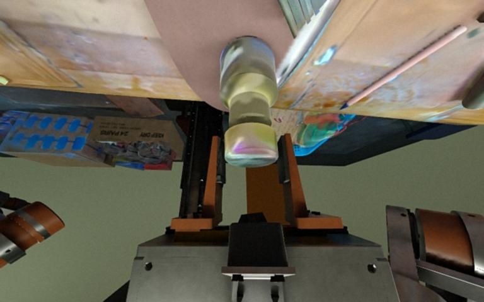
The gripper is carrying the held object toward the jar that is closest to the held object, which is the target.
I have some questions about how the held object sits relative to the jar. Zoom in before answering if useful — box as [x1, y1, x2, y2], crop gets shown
[190, 90, 290, 190]
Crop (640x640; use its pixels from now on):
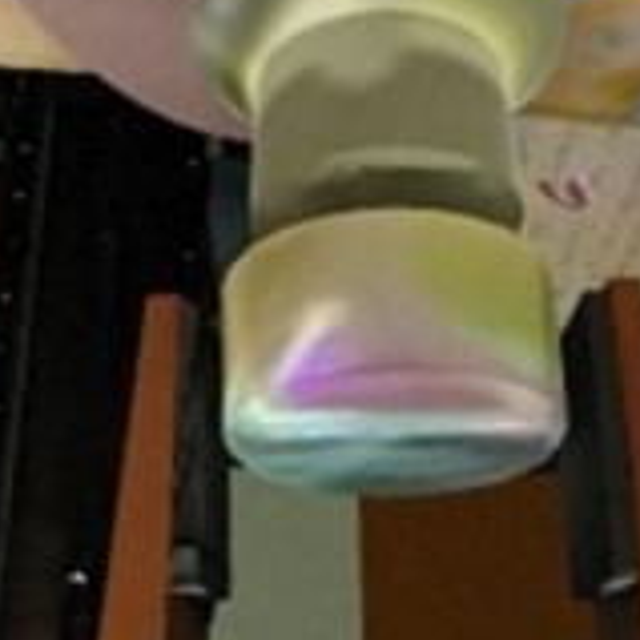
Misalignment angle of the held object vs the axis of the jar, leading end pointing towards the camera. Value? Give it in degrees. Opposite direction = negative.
0
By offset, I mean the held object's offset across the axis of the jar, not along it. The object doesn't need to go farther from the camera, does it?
No, it doesn't.
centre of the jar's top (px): (386, 227)
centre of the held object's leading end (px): (387, 302)
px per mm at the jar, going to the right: 7.1
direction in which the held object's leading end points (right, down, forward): [-0.01, -0.93, 0.37]
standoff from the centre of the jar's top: 9 mm
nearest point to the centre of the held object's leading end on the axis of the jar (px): (389, 284)
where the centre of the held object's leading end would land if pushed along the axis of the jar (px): (385, 247)
